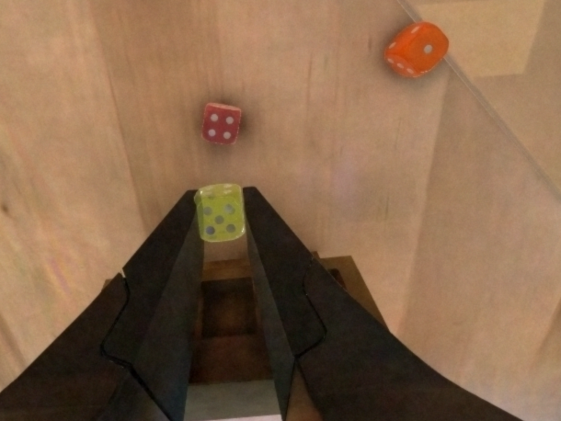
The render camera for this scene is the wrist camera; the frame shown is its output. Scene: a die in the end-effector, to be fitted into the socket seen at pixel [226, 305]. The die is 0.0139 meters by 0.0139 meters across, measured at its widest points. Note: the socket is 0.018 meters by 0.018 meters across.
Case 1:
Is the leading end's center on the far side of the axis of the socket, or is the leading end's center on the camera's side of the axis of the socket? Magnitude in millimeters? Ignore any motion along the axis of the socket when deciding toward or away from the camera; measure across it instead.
12 mm to the far side

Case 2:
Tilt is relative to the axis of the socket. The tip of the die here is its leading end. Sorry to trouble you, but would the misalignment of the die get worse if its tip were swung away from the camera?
No

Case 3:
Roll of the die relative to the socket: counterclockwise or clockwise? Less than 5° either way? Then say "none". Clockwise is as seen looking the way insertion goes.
none
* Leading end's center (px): (223, 231)
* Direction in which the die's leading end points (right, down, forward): [0.11, 0.98, 0.19]
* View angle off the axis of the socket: 29°
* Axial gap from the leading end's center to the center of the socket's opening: 19 mm
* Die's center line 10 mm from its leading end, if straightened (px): (219, 208)
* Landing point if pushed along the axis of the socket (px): (229, 269)
